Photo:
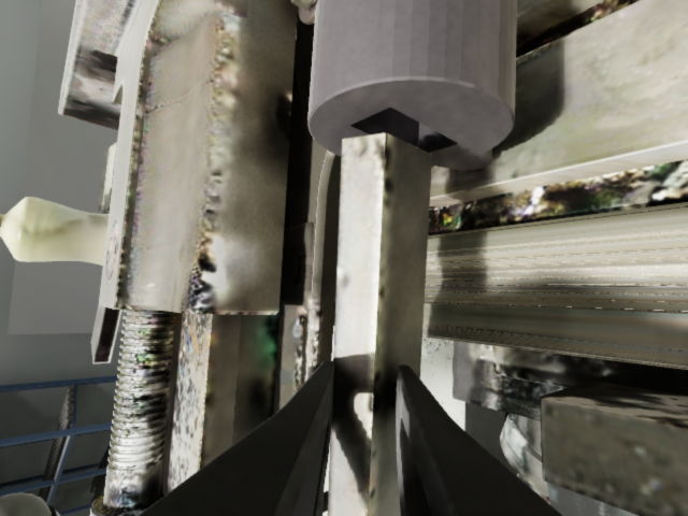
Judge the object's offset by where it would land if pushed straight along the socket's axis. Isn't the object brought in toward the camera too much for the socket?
Yes
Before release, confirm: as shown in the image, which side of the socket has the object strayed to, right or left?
Left
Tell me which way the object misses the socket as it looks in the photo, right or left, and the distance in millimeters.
Left, 4.7 millimeters
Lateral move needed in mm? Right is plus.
4.7 mm
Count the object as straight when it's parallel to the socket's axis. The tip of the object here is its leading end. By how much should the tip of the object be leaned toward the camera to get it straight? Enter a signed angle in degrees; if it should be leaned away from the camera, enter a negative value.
-9°
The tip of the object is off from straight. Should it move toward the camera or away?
away
